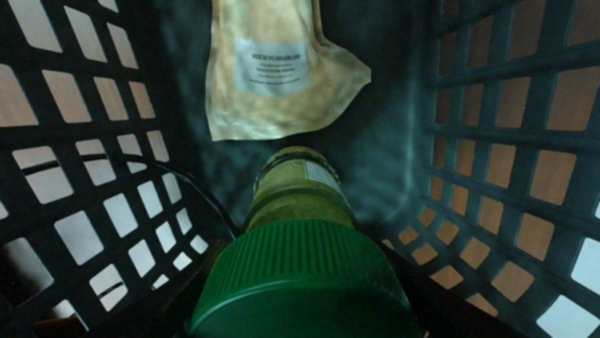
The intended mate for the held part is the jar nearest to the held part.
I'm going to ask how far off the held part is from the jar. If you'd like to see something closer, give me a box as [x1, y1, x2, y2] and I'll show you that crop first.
[170, 98, 410, 338]
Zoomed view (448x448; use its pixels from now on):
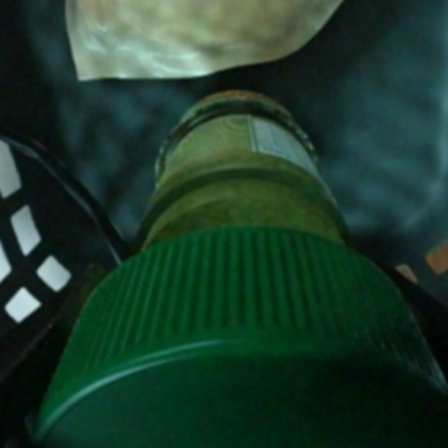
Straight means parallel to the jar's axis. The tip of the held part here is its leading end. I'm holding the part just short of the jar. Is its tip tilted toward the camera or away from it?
Toward the camera.
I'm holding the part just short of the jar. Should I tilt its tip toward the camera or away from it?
Away from the camera.
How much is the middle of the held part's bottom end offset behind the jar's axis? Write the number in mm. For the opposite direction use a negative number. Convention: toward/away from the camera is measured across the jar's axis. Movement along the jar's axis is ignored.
-4
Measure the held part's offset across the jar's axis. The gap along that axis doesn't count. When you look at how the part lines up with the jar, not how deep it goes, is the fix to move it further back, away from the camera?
Yes
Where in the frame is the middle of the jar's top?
(245, 300)
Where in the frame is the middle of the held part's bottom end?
(245, 358)
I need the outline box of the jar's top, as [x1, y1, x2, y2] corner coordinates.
[130, 198, 358, 384]
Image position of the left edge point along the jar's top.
(130, 303)
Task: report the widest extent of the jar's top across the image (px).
228 px
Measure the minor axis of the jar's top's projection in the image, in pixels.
187 px
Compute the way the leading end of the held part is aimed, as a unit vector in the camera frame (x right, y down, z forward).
[-0.02, -0.39, 0.92]
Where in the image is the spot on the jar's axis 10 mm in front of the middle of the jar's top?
(245, 332)
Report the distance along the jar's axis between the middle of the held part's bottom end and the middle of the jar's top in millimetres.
21 mm
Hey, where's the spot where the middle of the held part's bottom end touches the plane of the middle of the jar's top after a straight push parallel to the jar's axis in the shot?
(243, 285)
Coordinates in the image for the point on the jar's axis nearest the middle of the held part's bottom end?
(247, 375)
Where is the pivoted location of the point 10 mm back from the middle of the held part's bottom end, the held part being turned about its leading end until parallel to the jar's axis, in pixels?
(246, 410)
